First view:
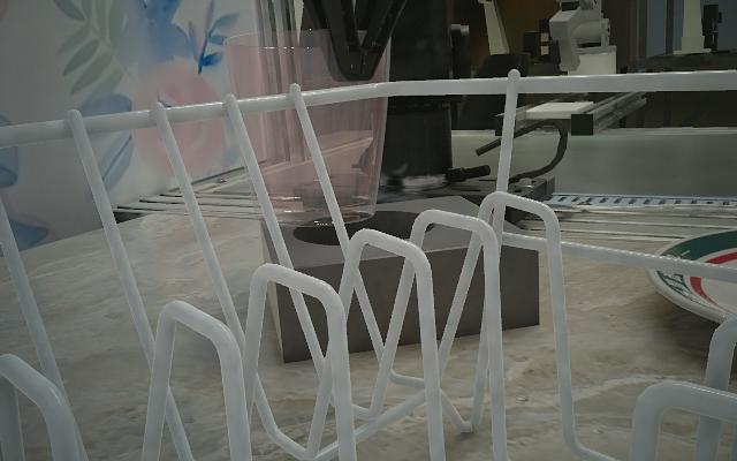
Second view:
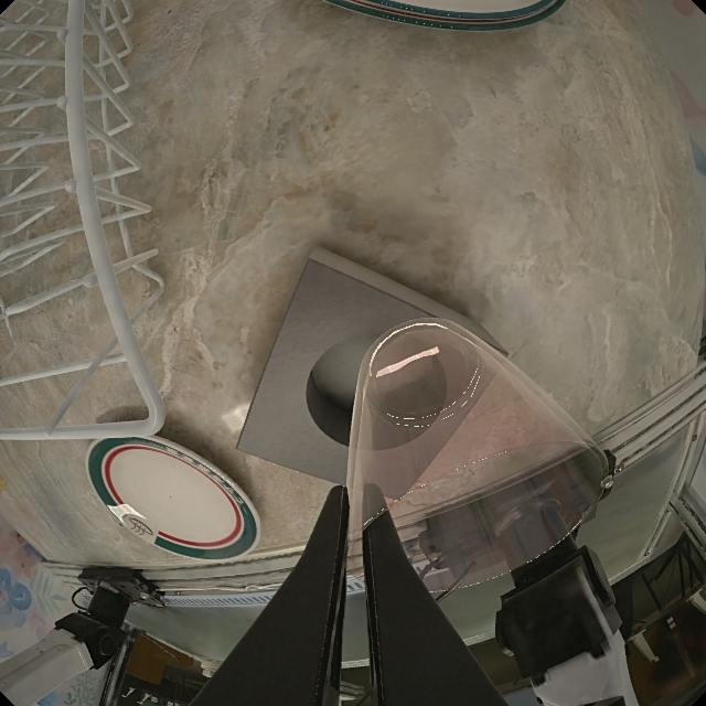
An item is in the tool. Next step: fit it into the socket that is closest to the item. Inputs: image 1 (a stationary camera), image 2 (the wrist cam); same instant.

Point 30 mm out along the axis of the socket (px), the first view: (360, 168)
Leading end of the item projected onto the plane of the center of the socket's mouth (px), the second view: (419, 369)
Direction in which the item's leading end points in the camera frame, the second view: [-0.07, -0.49, 0.87]
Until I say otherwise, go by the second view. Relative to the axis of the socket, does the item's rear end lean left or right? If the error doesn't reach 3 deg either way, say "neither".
neither
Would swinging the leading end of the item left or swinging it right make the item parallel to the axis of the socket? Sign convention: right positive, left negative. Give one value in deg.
1.3
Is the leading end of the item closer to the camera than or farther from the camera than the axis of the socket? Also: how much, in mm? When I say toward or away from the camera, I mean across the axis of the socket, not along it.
9.1 mm closer
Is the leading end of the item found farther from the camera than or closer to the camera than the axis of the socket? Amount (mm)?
9.1 mm closer
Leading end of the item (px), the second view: (421, 374)
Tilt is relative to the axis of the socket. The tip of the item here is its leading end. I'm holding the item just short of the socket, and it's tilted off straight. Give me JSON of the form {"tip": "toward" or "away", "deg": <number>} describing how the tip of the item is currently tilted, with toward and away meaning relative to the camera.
{"tip": "toward", "deg": 5.0}
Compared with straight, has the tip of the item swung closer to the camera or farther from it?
closer
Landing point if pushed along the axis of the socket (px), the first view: (317, 226)
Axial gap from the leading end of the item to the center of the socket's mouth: 4.5 mm
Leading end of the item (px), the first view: (316, 218)
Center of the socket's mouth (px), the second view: (377, 397)
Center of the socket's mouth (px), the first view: (364, 226)
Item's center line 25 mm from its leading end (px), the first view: (314, 170)
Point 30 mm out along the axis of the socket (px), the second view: (383, 433)
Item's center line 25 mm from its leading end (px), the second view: (434, 405)
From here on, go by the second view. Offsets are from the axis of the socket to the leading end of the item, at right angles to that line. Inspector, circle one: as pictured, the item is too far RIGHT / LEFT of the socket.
Right
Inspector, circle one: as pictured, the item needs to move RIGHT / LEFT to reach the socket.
Left
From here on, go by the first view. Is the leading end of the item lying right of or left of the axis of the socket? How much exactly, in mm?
24.5 mm left
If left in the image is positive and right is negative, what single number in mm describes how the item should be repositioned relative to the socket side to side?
-24.5 mm
